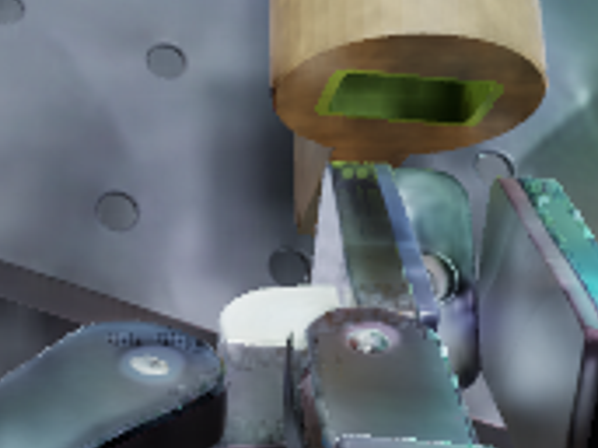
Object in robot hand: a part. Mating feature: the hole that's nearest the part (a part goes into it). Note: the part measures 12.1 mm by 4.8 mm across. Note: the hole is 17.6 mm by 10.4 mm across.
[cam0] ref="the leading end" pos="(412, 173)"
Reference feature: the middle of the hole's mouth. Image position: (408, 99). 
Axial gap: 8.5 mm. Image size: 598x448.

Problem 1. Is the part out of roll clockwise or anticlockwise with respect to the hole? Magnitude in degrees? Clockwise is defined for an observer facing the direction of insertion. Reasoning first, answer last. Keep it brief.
Across its leading end, its midline runs from (370, 170) to (454, 176)
Matched to the hole, that would run from (369, 171) to (455, 175)
So it's rolled about 2° clockwise
Answer: 2° clockwise
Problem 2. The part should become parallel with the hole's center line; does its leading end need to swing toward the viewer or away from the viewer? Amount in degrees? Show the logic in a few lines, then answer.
Leading end at (412, 173)
10 mm back along its center line: (417, 257)
If it were straight, that would be at (417, 254)
The difference has a component of 3.3 px away from the viewer
At about 3.2 px/mm, that's 3.3 / 3.2 = 1.0 mm
Its back end leans asin(1.0 / 10) = 6° that way, so its leading end points toward the viewer
Answer: 6° away
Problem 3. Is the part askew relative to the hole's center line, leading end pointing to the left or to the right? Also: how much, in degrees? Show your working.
Leading end at (412, 173)
10 mm back along its center line: (417, 257)
If it were straight, that would be at (417, 254)
The difference has a component of 0.0 px to the left
At about 8.96 px/mm, that's 0.0 / 8.96 = 0.0 mm
Its back end leans asin(0.0 / 10) = 0° that way
Answer: 0°
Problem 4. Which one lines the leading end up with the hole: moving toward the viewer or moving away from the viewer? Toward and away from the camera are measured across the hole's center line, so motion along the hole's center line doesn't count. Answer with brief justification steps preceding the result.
Leading end at (412, 173), hole at (408, 99)
Gap along the axis ≈ 8.5 mm
Pushed straight in, it lands at (408, 107)
Its miss has a component of 8.8 px away from the viewer
Scale that way ≈ 3.82 px/mm
Offset = 8.8 / 3.82 = 2.3 mm
Answer: toward
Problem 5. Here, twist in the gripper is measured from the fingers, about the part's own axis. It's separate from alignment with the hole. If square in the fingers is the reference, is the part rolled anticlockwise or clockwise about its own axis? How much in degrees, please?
9° clockwise
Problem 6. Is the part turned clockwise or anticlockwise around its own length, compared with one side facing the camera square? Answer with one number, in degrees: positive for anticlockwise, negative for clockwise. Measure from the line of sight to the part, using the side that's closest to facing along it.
-21
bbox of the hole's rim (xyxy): [323, 72, 495, 124]
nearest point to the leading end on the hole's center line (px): (412, 165)
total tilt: 6°
